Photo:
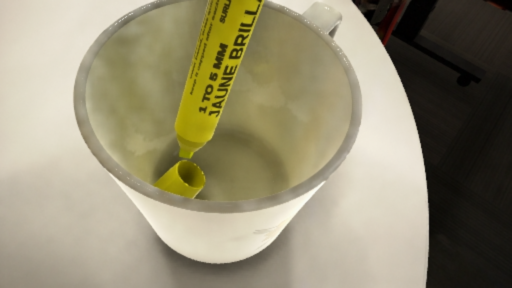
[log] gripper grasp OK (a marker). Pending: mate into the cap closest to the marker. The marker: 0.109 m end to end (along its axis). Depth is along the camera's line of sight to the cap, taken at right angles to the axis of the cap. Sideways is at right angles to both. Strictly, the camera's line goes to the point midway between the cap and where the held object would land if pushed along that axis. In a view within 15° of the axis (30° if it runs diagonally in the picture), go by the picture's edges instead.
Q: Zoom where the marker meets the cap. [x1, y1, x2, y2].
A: [130, 80, 270, 220]
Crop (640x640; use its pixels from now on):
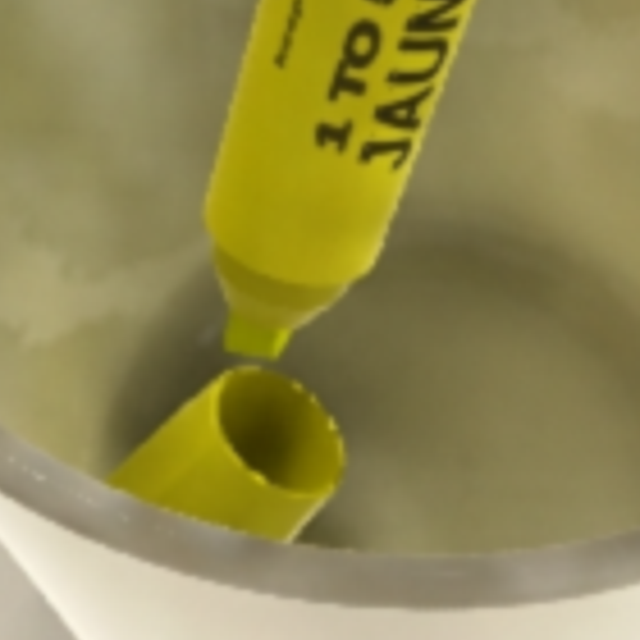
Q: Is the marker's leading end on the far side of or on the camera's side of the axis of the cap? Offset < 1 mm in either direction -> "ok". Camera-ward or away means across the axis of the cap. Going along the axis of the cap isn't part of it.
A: camera's side
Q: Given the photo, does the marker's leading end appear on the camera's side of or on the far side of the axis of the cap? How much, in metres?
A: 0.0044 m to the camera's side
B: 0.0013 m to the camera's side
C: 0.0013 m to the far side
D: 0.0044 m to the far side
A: A
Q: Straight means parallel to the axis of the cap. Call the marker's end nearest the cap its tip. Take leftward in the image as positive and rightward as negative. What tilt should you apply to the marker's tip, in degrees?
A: 20°
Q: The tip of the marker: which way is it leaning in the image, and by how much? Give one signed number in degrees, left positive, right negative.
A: -20°
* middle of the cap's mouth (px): (279, 431)
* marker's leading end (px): (244, 357)
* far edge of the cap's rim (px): (310, 398)
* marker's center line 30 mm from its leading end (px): (328, 96)
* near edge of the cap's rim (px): (246, 466)
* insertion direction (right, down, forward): [-0.65, 0.60, 0.46]
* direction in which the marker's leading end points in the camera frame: [-0.35, 0.76, 0.55]
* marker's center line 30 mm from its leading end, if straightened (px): (438, 156)
